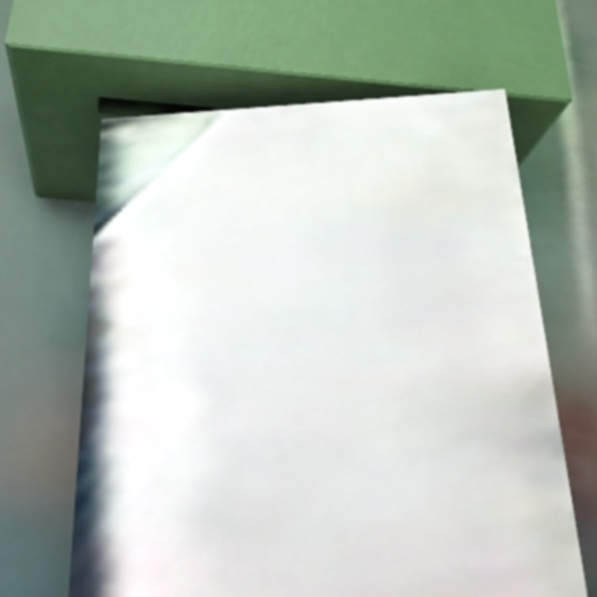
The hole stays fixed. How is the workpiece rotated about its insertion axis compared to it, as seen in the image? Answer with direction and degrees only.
counterclockwise 13.9 degrees
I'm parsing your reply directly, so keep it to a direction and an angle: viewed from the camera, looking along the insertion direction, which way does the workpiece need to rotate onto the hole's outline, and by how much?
clockwise 13.9°
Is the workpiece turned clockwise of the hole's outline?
No.
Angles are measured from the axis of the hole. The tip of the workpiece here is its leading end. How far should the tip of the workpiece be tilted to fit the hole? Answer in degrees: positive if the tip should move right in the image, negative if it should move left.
+2.5°
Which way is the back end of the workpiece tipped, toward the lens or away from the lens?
Away from the lens
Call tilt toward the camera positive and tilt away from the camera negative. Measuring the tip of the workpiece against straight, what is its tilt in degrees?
+3.2°
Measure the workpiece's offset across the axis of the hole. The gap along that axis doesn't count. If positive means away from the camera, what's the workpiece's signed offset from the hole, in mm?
-11.4 mm
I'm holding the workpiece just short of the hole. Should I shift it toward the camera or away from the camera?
I should shift it away from the camera.
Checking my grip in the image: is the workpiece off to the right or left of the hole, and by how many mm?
Right, 2.3 mm
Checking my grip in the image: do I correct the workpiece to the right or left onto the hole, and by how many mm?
Left, 2.3 mm
